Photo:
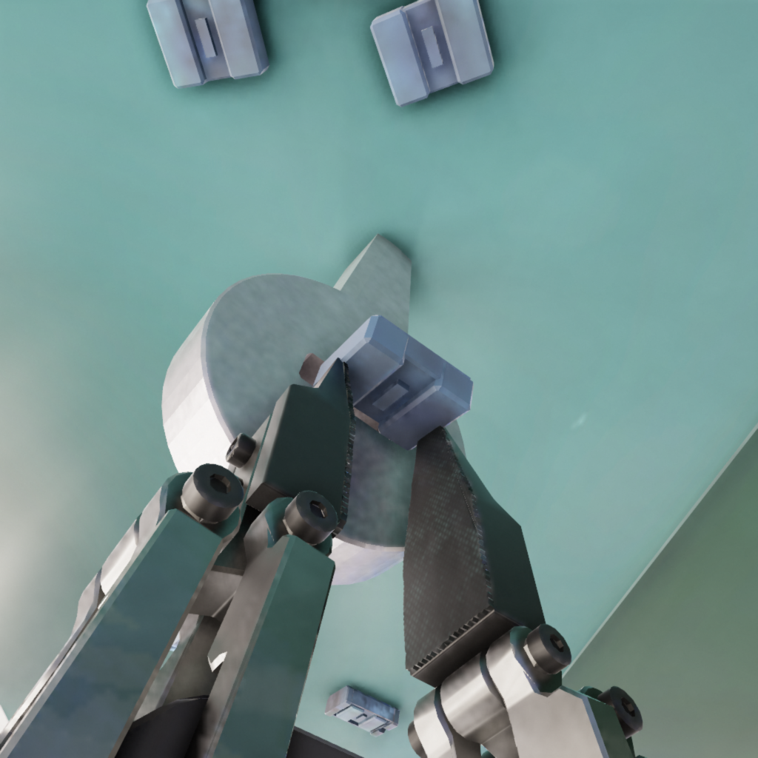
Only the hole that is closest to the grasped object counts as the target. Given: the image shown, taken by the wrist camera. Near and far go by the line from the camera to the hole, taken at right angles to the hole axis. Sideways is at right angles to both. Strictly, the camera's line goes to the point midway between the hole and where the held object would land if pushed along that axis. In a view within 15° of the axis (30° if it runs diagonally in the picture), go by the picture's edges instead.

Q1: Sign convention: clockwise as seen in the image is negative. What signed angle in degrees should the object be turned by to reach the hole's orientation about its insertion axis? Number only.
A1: -2
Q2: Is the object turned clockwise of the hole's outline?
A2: No.
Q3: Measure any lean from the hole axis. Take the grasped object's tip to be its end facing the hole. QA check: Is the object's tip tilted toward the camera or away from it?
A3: The tip is tilted 8° away from the camera.
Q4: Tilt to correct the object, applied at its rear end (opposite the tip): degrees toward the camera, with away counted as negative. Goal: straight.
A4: -8°
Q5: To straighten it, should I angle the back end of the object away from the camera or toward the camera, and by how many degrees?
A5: Away from the camera, 8 degrees
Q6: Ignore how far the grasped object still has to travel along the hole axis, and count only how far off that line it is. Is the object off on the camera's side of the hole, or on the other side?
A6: the camera's side
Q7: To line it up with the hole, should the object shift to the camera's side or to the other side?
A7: the other side
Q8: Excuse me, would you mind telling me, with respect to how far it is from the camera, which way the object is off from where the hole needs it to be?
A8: Too near the camera
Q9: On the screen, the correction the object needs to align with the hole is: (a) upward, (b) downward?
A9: (a) upward
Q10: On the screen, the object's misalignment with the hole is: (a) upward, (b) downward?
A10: (b) downward
